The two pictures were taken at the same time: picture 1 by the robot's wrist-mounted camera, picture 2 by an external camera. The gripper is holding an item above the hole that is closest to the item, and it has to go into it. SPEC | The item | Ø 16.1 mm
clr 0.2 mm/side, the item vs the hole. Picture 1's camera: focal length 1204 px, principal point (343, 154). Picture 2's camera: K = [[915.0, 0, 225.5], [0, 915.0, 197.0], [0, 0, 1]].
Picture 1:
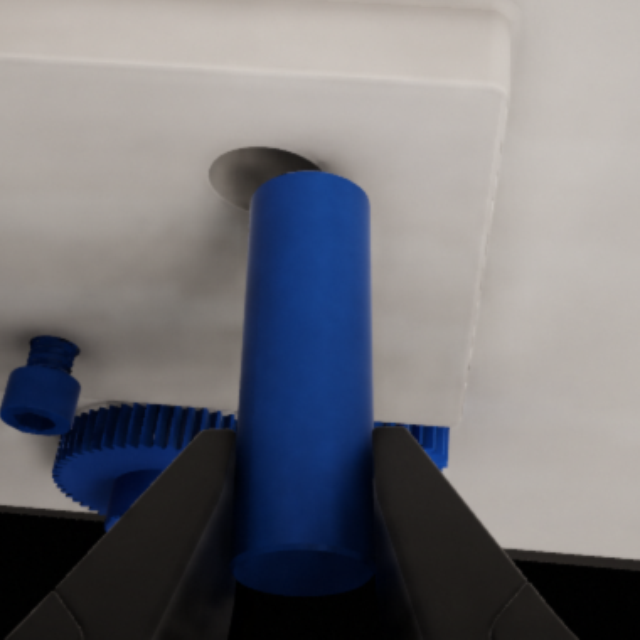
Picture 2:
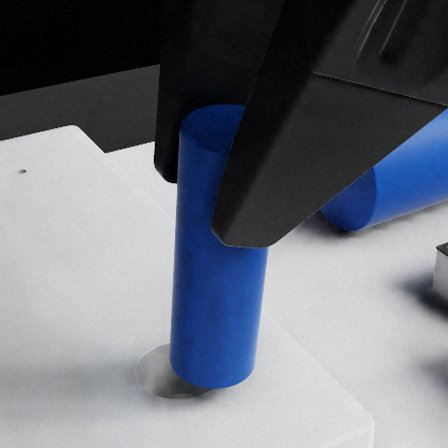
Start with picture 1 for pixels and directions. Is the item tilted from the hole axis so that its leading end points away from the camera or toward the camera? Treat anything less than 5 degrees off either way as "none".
none

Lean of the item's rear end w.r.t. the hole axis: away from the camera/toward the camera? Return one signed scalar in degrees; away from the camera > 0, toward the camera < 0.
-3.0

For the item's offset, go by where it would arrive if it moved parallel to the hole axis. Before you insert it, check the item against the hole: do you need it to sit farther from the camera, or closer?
Farther

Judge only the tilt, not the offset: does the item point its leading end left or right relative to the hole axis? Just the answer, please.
left
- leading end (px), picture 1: (310, 204)
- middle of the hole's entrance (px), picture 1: (268, 183)
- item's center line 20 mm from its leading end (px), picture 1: (307, 335)
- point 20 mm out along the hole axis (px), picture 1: (248, 309)
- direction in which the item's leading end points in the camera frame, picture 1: [0.00, -0.79, 0.61]
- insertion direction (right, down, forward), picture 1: [0.09, -0.81, 0.58]
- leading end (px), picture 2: (212, 359)
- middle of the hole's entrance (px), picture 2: (179, 368)
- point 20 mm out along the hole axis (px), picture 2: (175, 283)
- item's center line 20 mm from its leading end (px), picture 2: (219, 274)
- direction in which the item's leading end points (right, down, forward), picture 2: [-0.07, 0.84, 0.54]
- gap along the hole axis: 5.4 mm
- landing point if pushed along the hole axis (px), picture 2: (212, 382)
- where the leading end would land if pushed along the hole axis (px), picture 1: (314, 171)
